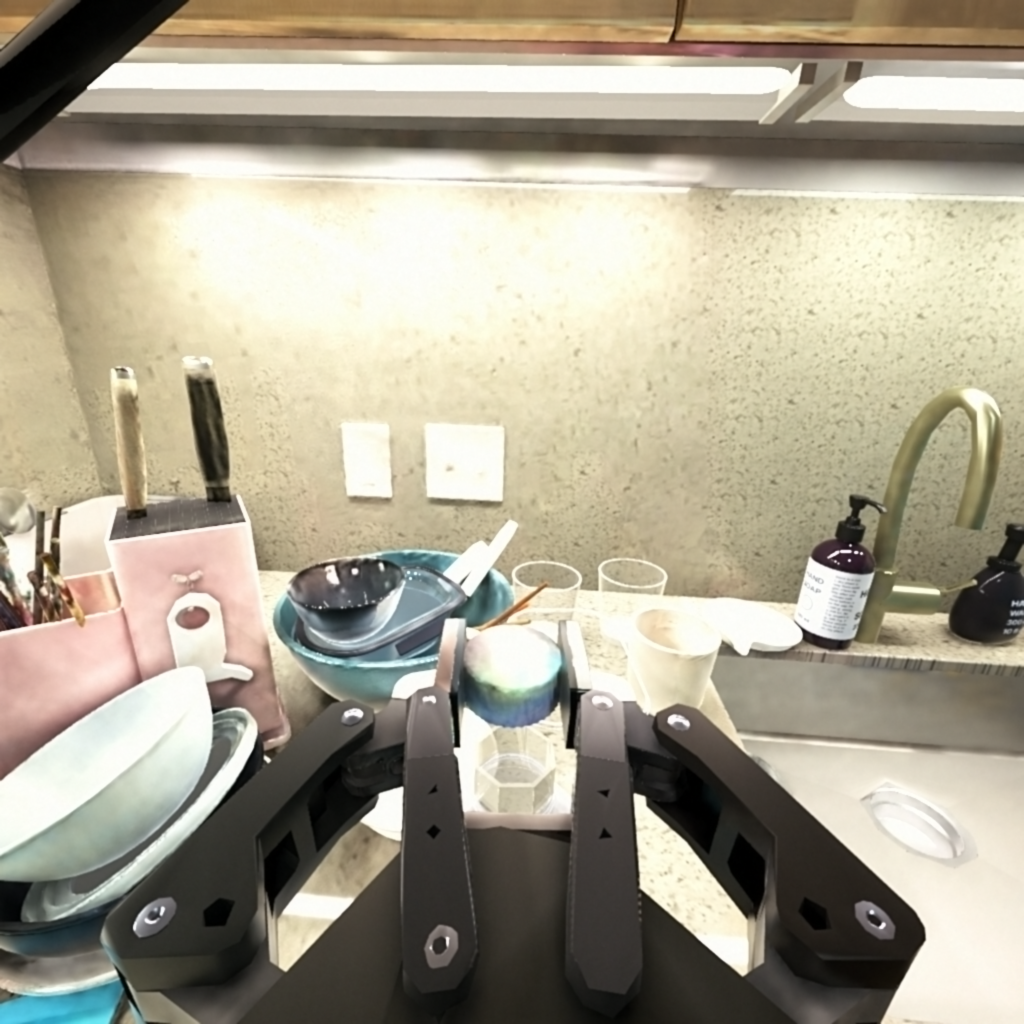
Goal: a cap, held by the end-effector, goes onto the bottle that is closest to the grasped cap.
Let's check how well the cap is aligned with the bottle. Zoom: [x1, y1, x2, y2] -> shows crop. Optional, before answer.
[400, 650, 650, 900]
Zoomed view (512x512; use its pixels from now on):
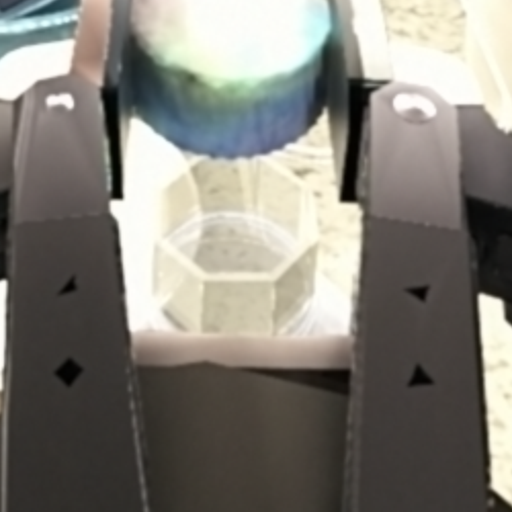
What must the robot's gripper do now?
Tilt the cap's back end 4 degrees away from the camera, pivoting on its leading end. Shift the cap 0.002 m right and 0.009 m toward the camera. Then guide it straight on.
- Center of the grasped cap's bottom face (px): (228,80)
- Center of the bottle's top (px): (234,211)
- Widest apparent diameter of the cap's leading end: 203 px
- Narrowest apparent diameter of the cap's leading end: 148 px
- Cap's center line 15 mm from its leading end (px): (231,8)
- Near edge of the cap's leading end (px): (223,162)
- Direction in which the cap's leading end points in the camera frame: [-0.04, 0.92, 0.39]
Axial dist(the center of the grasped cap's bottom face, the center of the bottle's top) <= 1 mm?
No
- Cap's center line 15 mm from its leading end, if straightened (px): (231,4)
